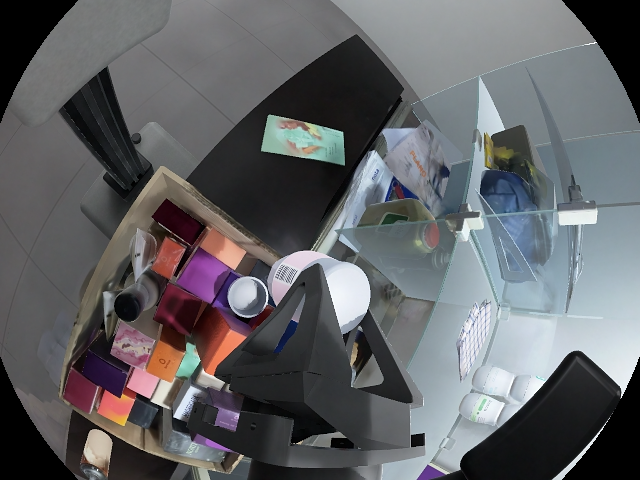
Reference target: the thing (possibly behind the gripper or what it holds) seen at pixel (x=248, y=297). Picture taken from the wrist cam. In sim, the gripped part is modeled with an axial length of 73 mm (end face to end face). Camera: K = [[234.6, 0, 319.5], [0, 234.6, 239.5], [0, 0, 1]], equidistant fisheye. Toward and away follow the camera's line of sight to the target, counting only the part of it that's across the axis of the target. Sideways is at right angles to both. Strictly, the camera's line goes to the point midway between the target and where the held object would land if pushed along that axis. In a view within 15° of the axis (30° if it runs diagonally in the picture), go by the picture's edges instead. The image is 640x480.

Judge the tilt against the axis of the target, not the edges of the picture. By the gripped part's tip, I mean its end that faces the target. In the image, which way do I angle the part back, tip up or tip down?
Tip down
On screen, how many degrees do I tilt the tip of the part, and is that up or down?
3°, down
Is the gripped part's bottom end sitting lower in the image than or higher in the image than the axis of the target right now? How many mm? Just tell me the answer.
35.7 mm higher
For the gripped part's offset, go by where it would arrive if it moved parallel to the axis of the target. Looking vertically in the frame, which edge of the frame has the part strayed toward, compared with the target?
The top edge
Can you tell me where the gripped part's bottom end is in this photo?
(292, 280)
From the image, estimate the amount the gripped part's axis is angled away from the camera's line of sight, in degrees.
27
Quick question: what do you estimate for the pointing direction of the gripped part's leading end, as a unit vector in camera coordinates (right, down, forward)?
[-0.52, -0.02, 0.85]
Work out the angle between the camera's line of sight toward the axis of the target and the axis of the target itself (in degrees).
19
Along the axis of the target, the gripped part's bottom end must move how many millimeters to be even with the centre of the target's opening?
Can't tell exactly at this size: about 101 to 132 mm. A closer look would help.
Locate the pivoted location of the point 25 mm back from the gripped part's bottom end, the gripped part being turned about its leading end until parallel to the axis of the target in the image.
(306, 285)
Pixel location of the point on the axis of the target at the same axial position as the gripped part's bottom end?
(282, 321)
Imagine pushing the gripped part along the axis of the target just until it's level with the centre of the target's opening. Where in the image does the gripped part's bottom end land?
(255, 269)
